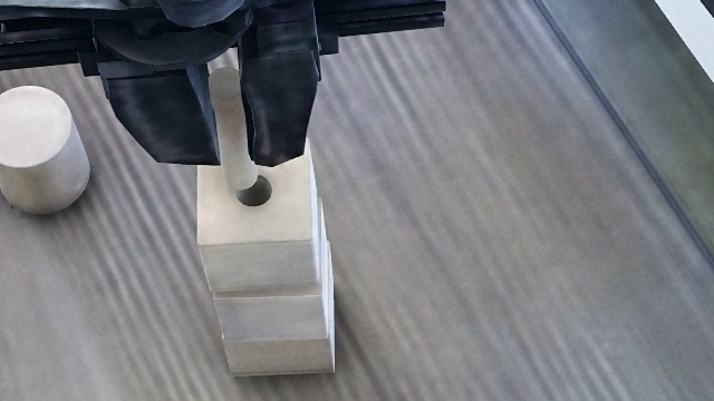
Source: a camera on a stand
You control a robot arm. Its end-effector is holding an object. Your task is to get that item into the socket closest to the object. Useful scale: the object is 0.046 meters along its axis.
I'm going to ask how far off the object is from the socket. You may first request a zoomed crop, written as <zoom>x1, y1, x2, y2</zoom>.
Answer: <zoom>170, 90, 330, 250</zoom>
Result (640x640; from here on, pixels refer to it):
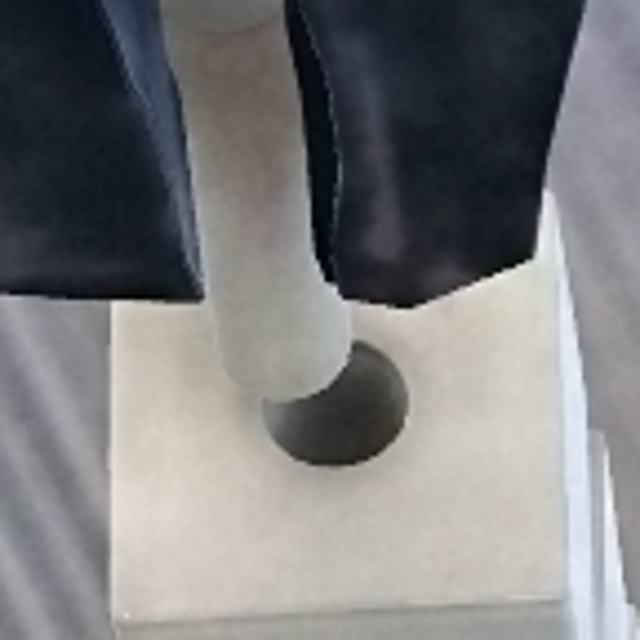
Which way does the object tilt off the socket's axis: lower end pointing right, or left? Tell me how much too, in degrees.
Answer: 1° left
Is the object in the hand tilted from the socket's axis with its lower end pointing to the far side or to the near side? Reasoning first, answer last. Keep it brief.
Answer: If it were straight, the object would be seen about 31° from end-on
It's seen about 28° from end-on
Its top leans 31 - 28 = 3° to the near side, so its lower end points to the far side
=> Far side
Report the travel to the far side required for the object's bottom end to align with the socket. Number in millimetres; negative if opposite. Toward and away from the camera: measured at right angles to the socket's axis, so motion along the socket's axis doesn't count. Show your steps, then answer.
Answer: Lower end at [284, 342], socket at [334, 402]
Gap along the axis ≈ 4.0 mm
Pushed straight in, it lands at [291, 374]
Its miss has a component of 35.5 px to the far side
Scale that way ≈ 13.57 px/mm
Offset = 35.5 / 13.57 = 2.6 mm
=> -2.6
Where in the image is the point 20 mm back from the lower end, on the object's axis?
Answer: [260, 191]
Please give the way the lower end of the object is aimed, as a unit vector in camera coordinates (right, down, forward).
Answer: [0.01, 0.44, 0.90]
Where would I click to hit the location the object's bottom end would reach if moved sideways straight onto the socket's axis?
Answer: [328, 370]
